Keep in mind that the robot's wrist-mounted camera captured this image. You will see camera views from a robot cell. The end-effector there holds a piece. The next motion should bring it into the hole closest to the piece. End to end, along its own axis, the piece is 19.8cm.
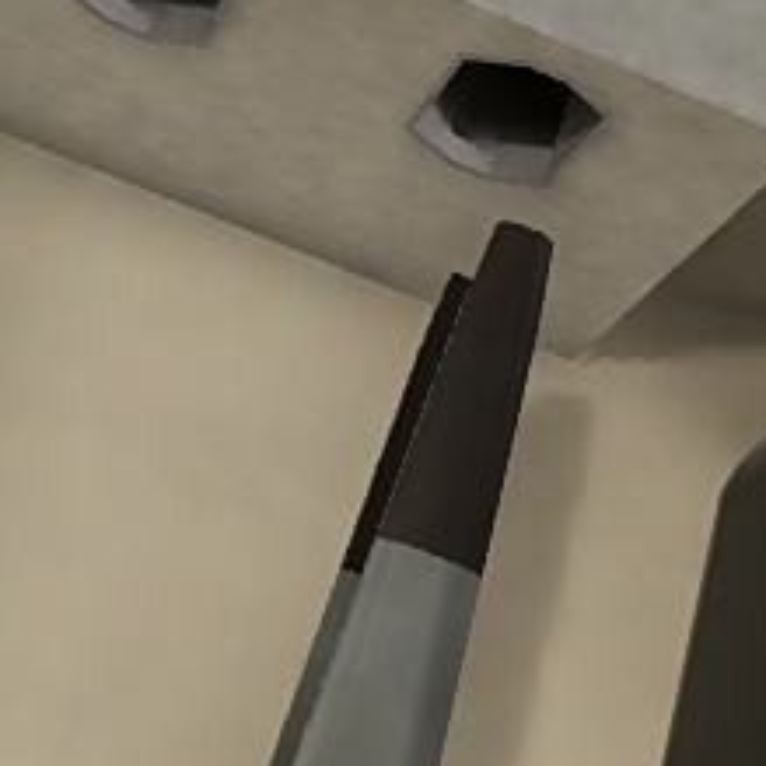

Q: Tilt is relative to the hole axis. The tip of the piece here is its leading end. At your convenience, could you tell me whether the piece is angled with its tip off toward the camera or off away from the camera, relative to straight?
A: Toward
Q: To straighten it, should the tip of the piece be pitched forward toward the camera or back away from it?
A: The tip should be pitched back away from the camera.
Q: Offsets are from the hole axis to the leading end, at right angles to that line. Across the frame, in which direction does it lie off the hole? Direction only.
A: right
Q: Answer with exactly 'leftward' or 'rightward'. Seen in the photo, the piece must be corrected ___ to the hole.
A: leftward
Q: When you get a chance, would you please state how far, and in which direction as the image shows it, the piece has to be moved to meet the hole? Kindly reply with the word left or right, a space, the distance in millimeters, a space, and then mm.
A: left 2.7 mm
